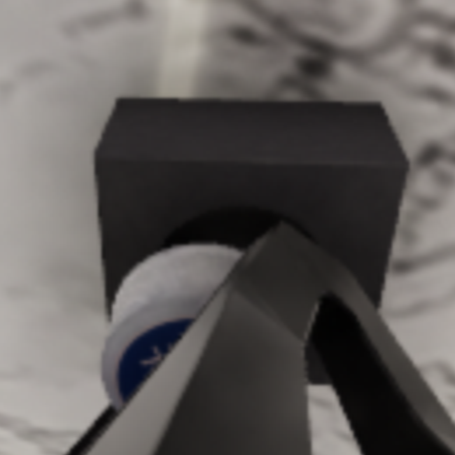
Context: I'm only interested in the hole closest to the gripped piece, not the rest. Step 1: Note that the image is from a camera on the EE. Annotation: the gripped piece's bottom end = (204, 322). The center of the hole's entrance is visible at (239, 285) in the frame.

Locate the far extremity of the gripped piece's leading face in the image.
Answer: (203, 390)
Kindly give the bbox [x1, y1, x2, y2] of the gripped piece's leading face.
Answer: [113, 242, 297, 390]
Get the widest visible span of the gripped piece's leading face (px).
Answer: 184
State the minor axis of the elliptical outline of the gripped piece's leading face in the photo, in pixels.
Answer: 146
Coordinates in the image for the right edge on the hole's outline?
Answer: (329, 288)
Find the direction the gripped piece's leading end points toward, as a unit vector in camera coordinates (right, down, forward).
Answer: [0.08, -0.58, 0.81]
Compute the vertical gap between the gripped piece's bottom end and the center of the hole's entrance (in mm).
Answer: 11.2
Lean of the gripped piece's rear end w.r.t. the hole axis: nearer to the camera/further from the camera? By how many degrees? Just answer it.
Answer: 0.4 degrees nearer
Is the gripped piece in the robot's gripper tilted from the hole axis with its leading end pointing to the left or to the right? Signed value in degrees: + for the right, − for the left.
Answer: 0.6
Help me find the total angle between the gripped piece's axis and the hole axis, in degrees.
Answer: 0.7
